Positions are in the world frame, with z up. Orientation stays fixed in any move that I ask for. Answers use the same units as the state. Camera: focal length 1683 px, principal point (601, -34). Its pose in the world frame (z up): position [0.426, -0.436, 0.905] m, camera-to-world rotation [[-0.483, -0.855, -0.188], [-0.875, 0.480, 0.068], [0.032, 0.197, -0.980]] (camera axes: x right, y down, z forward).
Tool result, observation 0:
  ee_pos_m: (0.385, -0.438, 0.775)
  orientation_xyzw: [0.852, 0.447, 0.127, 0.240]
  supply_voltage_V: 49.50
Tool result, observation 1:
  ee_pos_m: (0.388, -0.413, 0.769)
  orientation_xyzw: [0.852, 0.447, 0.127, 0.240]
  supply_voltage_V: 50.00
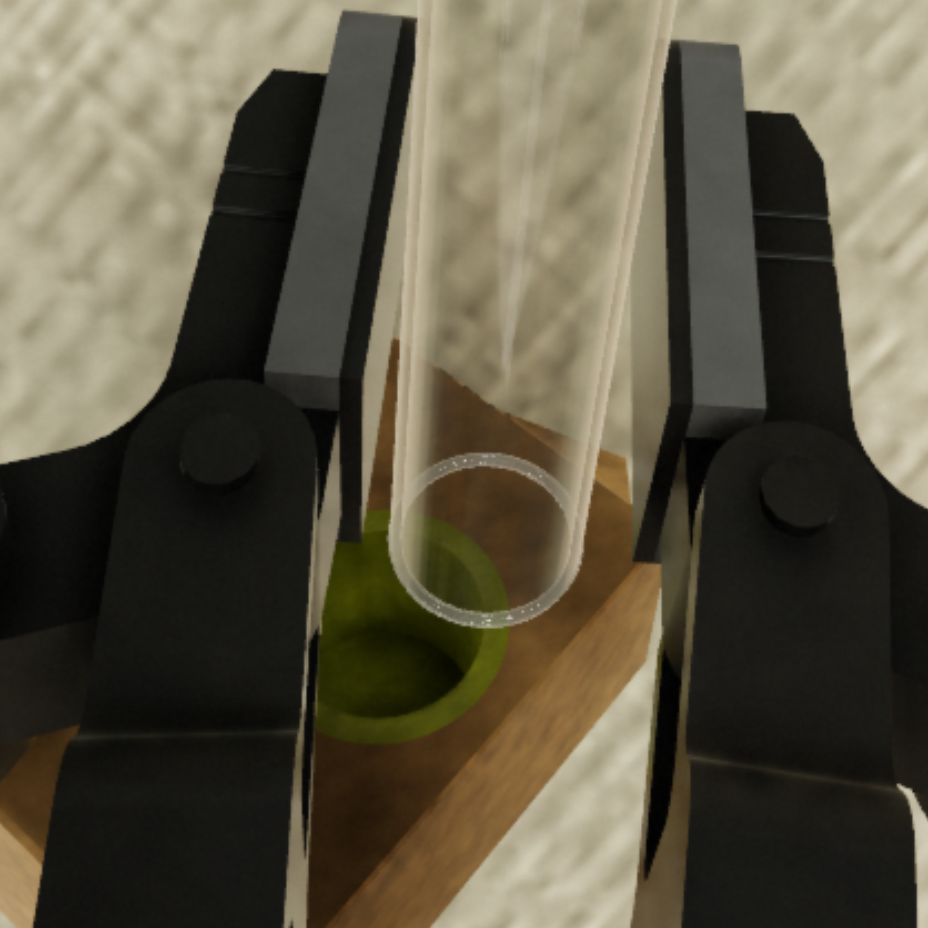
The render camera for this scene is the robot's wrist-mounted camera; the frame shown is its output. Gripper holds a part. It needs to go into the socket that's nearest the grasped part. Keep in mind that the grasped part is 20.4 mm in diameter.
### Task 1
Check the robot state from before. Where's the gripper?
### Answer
(0.388, -0.413, 0.769)
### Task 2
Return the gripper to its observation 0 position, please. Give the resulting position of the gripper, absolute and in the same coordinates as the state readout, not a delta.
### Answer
(0.385, -0.438, 0.775)
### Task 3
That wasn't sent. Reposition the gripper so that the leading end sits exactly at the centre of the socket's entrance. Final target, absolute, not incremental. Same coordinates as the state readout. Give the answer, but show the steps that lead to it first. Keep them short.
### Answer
Now at (0.388, -0.413, 0.769)
Move by (-0.002, 0.014, 0.001)
x: 0.388 - 0.002 = 0.386
y: -0.413 + 0.014 = -0.399
z: 0.769 + 0.001 = 0.770
So: (0.386, -0.399, 0.770)
